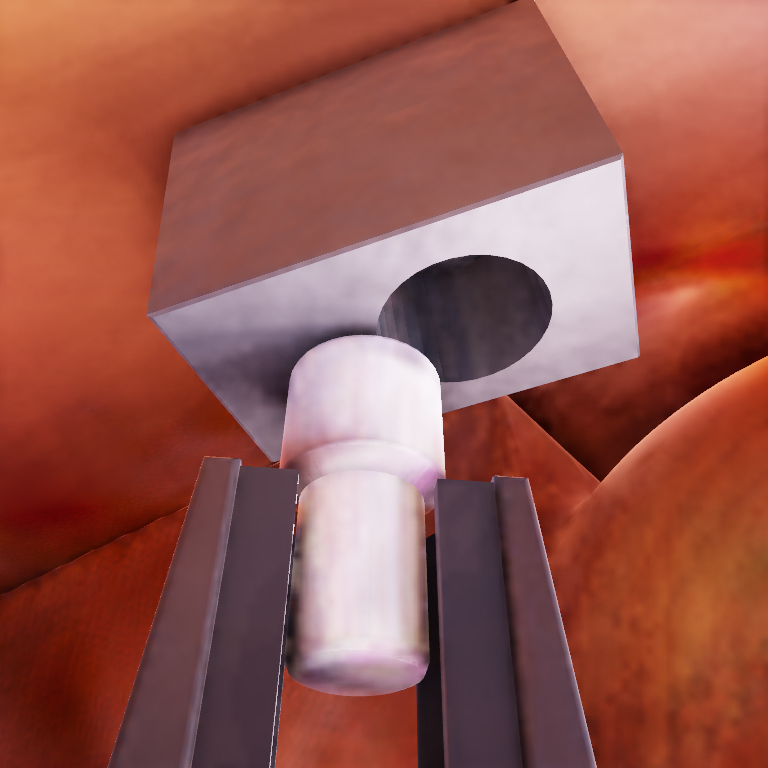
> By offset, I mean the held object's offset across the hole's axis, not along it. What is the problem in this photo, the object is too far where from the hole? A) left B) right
A
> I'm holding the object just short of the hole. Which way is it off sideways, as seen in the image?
Left.
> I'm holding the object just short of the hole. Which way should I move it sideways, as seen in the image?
Right.
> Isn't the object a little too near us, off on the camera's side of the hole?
No
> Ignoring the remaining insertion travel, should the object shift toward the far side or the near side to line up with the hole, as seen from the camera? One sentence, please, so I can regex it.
It should shift toward the near side.
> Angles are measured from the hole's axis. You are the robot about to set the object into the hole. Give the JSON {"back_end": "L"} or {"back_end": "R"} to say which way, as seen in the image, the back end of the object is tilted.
{"back_end": "L"}
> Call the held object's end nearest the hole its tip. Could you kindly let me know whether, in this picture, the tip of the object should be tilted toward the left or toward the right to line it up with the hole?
The tip should be tilted toward the left.
